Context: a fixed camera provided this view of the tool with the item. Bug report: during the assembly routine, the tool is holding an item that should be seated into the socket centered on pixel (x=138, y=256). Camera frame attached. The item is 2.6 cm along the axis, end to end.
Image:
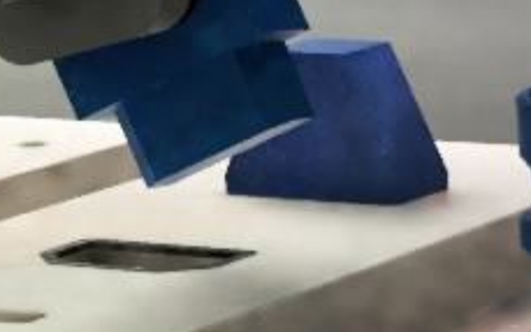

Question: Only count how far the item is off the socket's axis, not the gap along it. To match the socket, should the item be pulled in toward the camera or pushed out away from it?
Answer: Pushed out
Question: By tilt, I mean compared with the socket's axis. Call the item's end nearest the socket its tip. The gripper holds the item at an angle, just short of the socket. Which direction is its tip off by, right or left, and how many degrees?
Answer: Right, 20 degrees
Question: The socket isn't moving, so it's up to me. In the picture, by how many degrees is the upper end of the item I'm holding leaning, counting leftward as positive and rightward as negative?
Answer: 20°
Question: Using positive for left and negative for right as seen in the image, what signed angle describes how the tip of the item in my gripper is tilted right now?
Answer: -20°
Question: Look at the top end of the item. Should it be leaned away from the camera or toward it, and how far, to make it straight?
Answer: Toward the camera, 15 degrees
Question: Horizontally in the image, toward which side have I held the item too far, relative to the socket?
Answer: The right.
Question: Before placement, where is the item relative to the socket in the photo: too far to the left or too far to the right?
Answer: It's too far to the right.
